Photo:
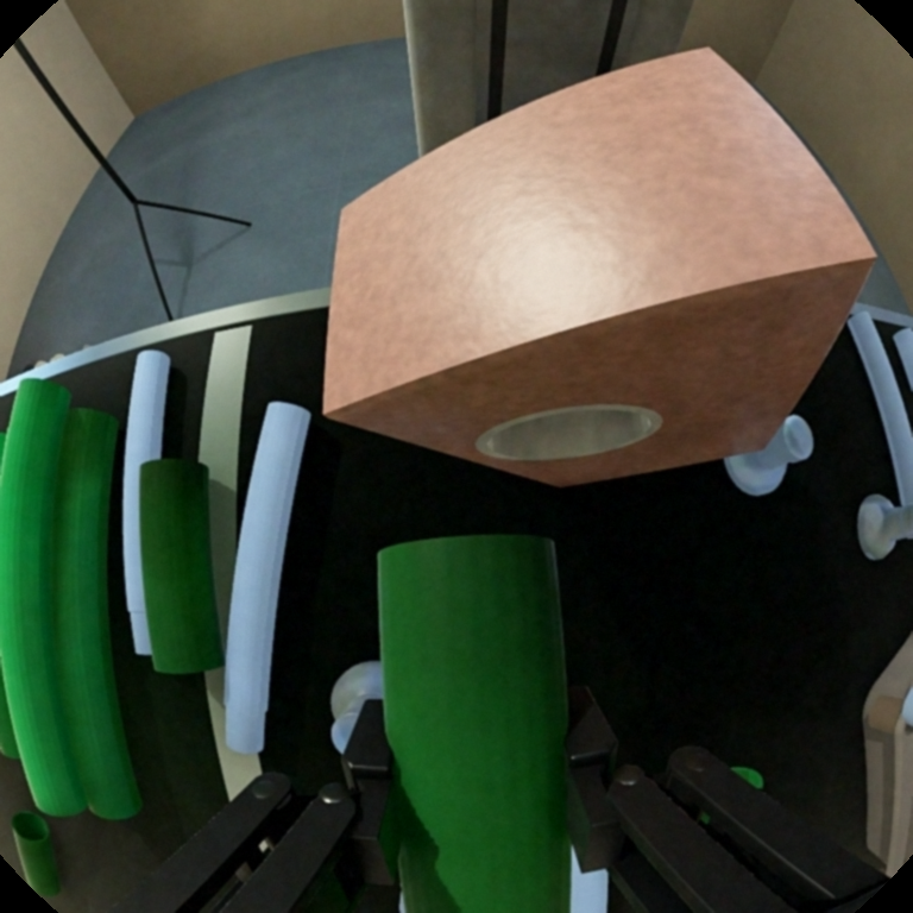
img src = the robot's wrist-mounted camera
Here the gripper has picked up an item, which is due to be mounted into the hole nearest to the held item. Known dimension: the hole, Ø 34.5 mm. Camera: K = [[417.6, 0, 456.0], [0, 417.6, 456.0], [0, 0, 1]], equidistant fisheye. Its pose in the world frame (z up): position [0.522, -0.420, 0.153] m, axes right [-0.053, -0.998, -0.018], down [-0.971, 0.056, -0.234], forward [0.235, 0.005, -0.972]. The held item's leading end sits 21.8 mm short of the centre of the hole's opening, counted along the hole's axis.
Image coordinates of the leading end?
[466, 552]
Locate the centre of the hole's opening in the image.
[569, 437]
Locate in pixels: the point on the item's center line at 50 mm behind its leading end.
[482, 822]
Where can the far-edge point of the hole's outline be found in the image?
[563, 456]
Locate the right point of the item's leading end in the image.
[553, 543]
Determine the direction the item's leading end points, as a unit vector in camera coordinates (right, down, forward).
[-0.06, -0.93, 0.37]
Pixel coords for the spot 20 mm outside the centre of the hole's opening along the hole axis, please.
[580, 533]
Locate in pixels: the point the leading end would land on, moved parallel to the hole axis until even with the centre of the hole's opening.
[458, 431]
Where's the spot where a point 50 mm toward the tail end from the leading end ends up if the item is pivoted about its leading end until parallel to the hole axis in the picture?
[482, 803]
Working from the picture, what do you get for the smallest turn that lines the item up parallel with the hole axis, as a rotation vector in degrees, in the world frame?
[0, -8, 0]
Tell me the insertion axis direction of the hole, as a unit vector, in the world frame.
[1.00, 0.01, 0.00]
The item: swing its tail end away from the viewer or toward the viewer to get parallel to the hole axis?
Away
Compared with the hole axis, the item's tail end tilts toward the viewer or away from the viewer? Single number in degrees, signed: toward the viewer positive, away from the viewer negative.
+8.3
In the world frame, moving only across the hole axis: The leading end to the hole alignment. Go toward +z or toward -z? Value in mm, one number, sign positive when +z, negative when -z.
-9
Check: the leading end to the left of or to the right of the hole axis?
Left
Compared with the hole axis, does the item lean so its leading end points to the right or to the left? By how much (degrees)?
Left, 1.2°
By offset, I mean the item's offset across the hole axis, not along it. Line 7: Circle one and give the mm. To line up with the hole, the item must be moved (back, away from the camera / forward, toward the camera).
Back, away from the camera, 13 mm
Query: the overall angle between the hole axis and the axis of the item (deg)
8.4°
